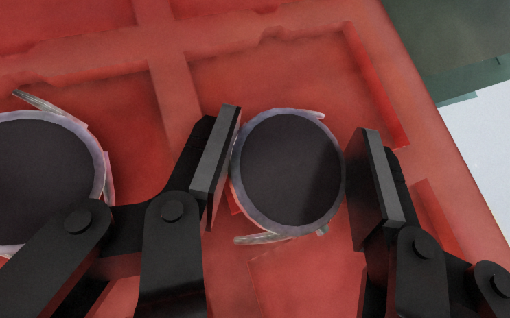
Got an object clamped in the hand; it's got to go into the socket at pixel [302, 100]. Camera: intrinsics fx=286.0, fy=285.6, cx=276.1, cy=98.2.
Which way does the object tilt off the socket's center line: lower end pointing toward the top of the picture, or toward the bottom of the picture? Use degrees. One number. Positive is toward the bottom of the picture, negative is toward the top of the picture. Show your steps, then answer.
Lower end at x=282, y=170
10 mm back along its center line: x=293, y=166
If it were straight, that would be at x=290, y=167
The difference has a component of 1.5 px toward the top of the picture
At about 2.81 px/mm, that's 1.5 / 2.81 = 0.5 mm
Its rear end leans asin(0.5 / 10) = 3° that way, so its lower end points toward the bottom of the picture
Answer: 3
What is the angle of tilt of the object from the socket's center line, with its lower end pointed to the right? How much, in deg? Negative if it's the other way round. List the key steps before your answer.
Lower end at x=282, y=170
10 mm back along its center line: x=293, y=166
If it were straight, that would be at x=290, y=167
The difference has a component of 3.2 px to the right
At about 2.64 px/mm, that's 3.2 / 2.64 = 1.2 mm
Its rear end leans asin(1.2 / 10) = 7° that way, so its lower end points to the left
Answer: -7
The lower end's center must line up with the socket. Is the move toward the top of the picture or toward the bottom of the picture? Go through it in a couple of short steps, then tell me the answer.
Lower end at x=282, y=170, socket at x=302, y=100
Gap along the axis ≈ 7.7 mm
Pushed straight in, it lands at x=278, y=172
Its miss has a component of 73.7 px toward the bottom of the picture
Scale that way ≈ 2.21 px/mm
Offset = 73.7 / 2.21 = 33.3 mm
Answer: Up
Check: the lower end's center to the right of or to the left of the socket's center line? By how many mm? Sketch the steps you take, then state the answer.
Lower end at x=282, y=170, socket at x=302, y=100
Gap along the axis ≈ 7.7 mm
Pushed straight in, it lands at x=278, y=172
Its miss has a component of 25.4 px to the left
Scale that way ≈ 2.17 px/mm
Offset = 25.4 / 2.17 = 11.7 mm
Answer: Left, 11.7 mm
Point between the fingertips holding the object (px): x=294, y=141
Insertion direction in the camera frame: [-0.24, 0.34, 0.91]
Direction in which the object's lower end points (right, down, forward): [-0.36, 0.37, 0.86]
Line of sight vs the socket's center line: 28 deg
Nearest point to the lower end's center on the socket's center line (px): x=307, y=94
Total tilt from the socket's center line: 8 deg
